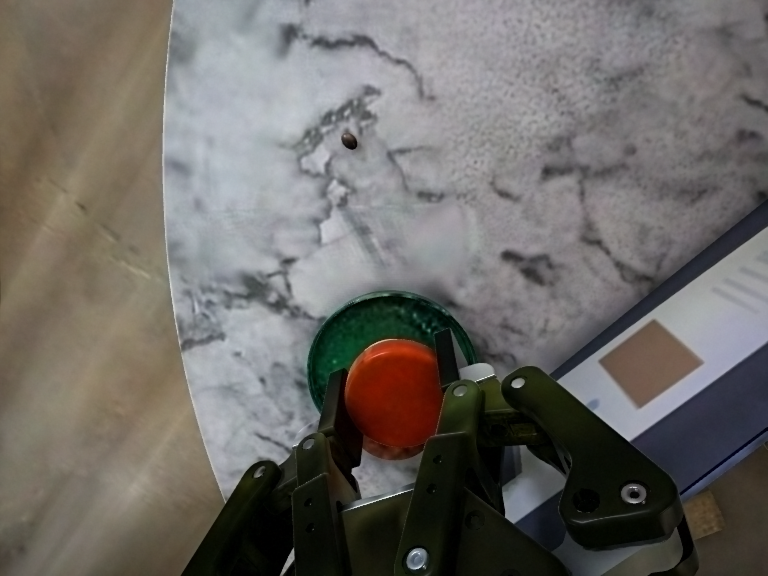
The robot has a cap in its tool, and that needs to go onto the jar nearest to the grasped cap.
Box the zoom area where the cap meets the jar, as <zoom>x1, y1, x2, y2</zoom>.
<zoom>250, 260, 560, 570</zoom>
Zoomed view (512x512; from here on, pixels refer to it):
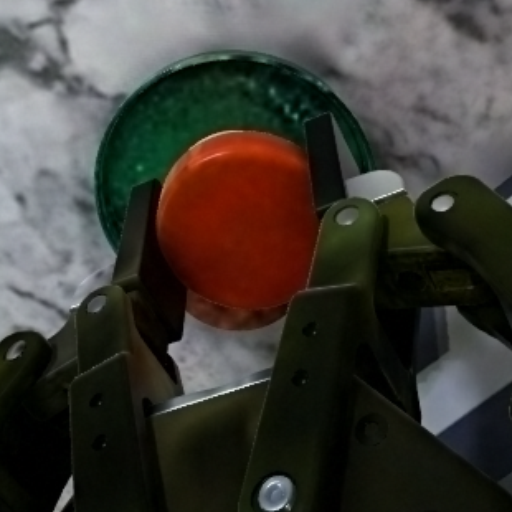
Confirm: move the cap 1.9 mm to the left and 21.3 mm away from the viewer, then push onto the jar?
Not yet. Tilt the cap's rear end 7 degrees toward the viewer, pivoting on its leading end. Then make that move, and slide it straight on.
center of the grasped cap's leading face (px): (247, 211)
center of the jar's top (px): (236, 264)
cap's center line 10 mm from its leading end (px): (245, 234)
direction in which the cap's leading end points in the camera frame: [0.07, -0.33, 0.94]
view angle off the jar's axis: 28 degrees
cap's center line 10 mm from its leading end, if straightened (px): (246, 229)
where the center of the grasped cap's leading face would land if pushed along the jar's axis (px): (248, 189)
